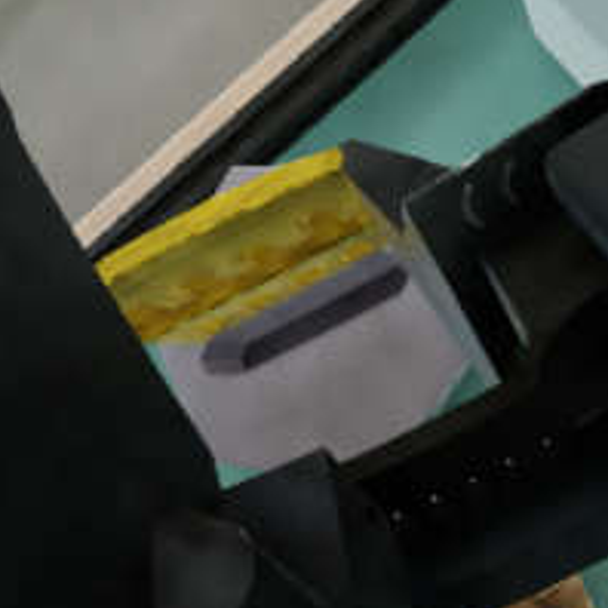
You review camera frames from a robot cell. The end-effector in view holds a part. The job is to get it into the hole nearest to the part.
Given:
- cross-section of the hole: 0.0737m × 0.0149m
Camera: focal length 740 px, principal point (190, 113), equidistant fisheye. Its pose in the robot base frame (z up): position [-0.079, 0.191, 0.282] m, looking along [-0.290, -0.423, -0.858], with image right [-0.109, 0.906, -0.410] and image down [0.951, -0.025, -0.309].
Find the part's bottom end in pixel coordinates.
(294, 287)
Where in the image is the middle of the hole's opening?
(302, 317)
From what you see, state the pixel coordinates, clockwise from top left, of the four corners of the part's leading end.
(193, 329), (393, 224), (401, 239), (199, 344)
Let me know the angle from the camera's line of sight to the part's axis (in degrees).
16 degrees
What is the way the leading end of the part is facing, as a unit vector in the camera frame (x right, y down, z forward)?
[0.39, 0.31, 0.87]
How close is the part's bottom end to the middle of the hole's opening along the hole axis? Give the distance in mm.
Hard to tell from this far: probably 9 to 33 mm. A closer look would help.
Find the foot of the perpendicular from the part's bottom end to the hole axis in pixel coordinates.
(288, 315)
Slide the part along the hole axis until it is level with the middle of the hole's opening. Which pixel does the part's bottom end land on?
(308, 291)
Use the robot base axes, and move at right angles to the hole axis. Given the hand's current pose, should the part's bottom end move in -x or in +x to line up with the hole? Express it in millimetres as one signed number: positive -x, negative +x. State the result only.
-8.3
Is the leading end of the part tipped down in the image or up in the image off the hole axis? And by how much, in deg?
0 degrees
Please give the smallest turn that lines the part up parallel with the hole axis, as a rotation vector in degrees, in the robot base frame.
[1, 0, 0]
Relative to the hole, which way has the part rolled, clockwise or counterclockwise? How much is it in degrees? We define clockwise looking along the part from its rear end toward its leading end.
0 degrees
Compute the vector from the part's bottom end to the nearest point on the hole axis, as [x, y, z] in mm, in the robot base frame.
[8.3, -1.1, 0.0]
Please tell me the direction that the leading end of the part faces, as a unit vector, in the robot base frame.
[0.00, -0.03, -1.00]
